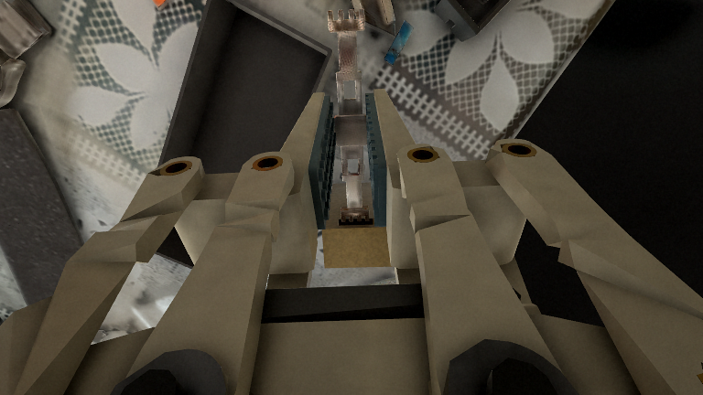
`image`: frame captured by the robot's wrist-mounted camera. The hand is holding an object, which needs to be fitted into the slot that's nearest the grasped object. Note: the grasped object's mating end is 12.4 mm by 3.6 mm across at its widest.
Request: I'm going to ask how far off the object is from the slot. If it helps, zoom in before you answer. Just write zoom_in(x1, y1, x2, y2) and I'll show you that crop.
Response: zoom_in(300, 150, 430, 280)
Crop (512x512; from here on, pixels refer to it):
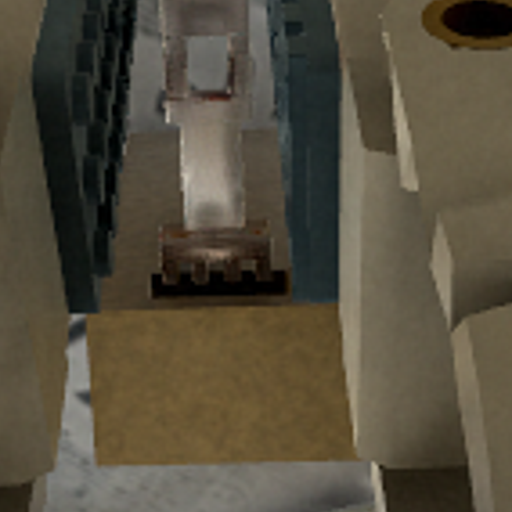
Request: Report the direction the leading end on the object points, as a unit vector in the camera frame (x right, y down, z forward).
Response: [0.04, 0.90, 0.43]
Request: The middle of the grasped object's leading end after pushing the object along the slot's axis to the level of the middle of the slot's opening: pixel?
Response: (217, 283)
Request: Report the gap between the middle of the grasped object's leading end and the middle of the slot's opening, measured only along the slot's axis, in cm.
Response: 0.09
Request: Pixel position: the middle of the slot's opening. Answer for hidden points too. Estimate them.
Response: (218, 283)
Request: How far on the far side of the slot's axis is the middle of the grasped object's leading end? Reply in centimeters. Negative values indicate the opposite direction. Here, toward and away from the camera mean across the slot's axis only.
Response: -0.02
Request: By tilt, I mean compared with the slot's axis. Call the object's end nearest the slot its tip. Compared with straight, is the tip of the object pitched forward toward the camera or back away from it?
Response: The tip is pitched back away from the camera.
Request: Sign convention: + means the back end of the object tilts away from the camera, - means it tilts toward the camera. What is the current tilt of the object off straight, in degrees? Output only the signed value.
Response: -7.0
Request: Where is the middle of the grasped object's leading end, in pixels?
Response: (217, 276)
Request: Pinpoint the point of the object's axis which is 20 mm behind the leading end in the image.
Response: (209, 115)
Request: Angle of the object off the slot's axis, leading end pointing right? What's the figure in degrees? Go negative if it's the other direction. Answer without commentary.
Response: +0.6
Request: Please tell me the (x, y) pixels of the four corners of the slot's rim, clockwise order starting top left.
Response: (150, 273), (287, 269), (290, 294), (146, 298)
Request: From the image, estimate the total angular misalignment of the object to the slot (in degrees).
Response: 7.0
